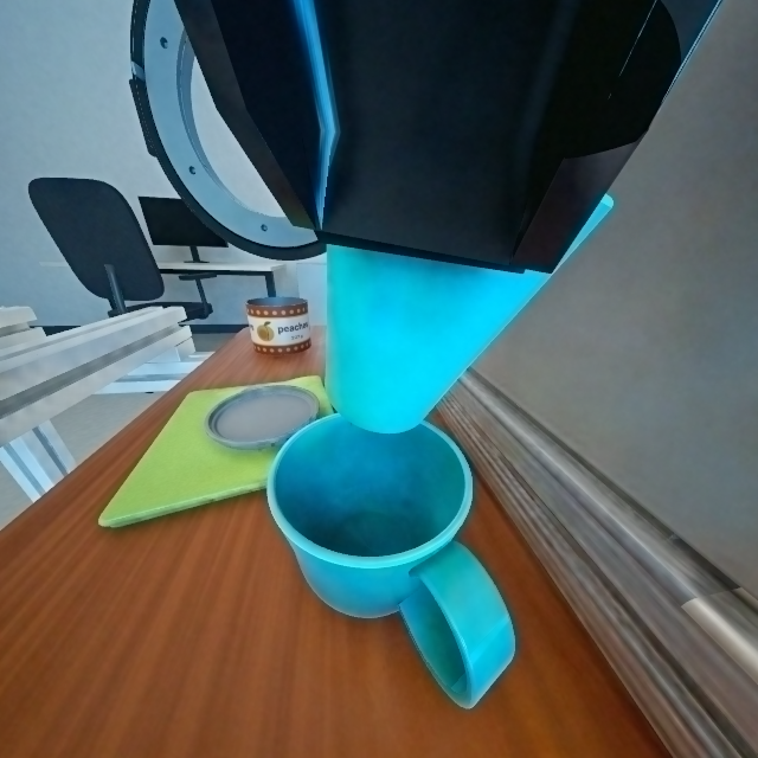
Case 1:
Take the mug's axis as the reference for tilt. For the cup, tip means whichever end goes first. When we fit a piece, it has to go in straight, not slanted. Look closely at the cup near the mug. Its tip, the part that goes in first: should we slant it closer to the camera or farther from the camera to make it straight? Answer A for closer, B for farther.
A

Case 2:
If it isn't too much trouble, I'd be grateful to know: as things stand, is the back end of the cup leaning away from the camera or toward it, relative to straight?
Toward

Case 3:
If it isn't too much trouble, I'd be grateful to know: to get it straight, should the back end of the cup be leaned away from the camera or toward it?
Away

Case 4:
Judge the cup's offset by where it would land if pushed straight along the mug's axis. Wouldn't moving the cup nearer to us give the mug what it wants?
Yes

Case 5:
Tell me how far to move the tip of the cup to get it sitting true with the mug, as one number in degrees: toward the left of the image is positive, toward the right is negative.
-14°

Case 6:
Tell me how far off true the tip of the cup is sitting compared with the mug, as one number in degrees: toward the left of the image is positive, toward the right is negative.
14°

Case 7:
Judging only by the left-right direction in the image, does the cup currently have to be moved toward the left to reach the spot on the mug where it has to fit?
Yes
